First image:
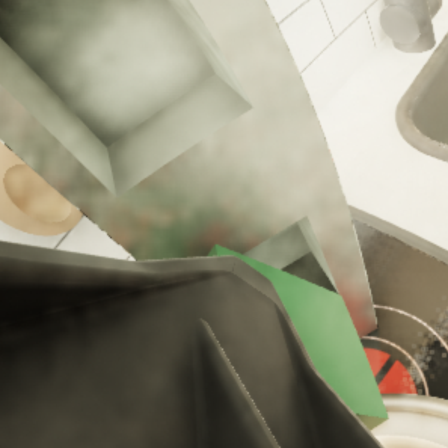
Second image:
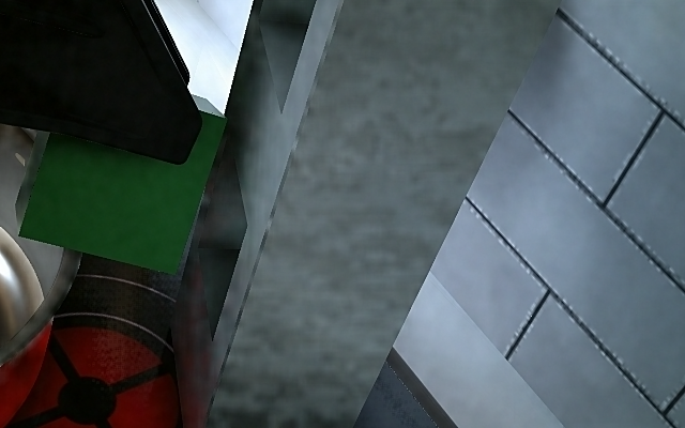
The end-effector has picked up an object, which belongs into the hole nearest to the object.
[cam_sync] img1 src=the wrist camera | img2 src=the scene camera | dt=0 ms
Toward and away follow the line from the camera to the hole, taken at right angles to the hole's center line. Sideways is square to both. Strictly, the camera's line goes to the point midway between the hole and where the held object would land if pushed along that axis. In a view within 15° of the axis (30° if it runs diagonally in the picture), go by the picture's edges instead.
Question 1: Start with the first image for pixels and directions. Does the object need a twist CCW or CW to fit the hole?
It needs a 32° twist CW.
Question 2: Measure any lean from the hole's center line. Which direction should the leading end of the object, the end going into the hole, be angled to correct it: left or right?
left
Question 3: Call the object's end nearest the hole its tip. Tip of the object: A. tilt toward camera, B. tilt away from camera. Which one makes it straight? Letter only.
A
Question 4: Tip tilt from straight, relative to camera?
10° away from the camera.
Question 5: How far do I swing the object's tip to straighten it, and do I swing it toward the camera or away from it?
10°, toward the camera
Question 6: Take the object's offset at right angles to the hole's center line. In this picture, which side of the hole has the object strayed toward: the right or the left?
It has strayed toward the left.
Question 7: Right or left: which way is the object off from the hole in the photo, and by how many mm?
Left, 8.4 mm
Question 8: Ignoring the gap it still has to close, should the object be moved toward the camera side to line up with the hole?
No
